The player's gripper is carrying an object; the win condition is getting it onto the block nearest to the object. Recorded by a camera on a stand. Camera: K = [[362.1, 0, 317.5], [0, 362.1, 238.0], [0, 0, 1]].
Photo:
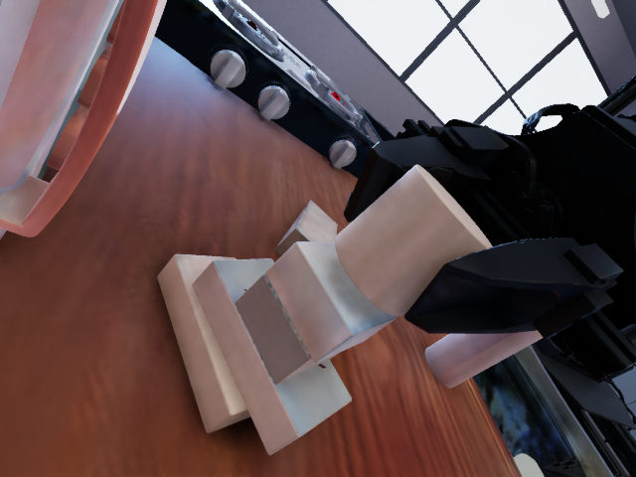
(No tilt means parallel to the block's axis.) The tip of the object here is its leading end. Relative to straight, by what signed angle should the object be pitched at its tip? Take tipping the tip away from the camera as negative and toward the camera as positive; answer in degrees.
-2°

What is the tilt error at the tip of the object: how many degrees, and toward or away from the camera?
2° toward the camera

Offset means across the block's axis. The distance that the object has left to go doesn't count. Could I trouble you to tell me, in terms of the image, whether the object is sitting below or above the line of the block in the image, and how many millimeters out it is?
Below, 1.9 mm

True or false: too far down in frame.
True

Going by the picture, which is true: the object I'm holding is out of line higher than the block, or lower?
lower
